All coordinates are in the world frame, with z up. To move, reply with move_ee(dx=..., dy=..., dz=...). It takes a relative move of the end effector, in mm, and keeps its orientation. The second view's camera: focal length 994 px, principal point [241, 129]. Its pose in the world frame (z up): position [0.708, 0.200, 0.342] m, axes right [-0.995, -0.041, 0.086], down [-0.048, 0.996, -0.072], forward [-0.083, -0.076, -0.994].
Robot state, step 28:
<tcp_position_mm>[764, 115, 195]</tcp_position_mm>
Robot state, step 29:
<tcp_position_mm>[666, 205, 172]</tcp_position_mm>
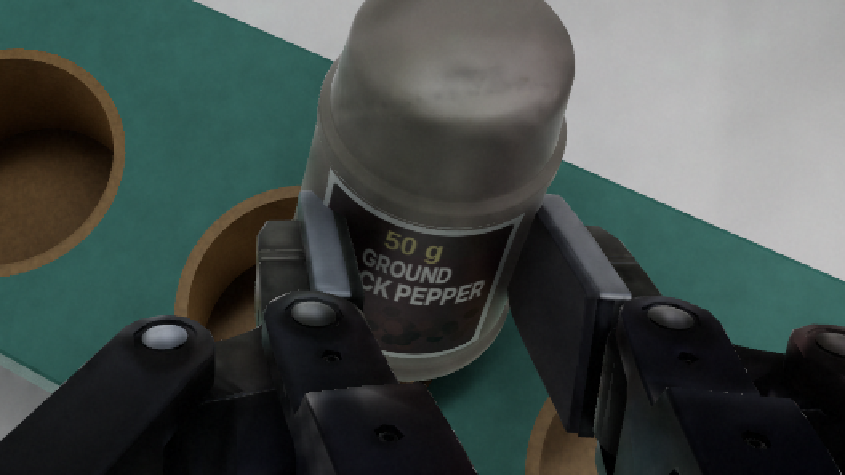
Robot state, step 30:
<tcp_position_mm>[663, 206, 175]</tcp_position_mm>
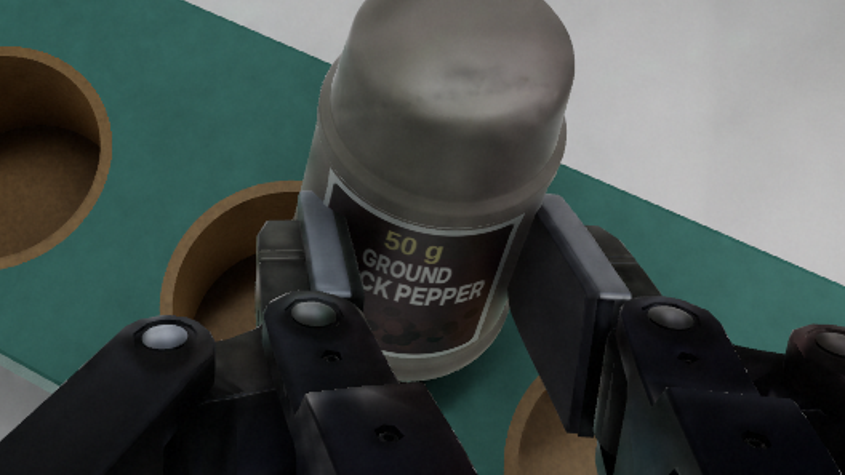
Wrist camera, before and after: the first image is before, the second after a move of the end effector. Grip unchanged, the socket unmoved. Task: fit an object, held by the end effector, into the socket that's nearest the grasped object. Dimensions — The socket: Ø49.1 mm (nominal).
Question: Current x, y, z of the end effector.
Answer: [663, 206, 175]
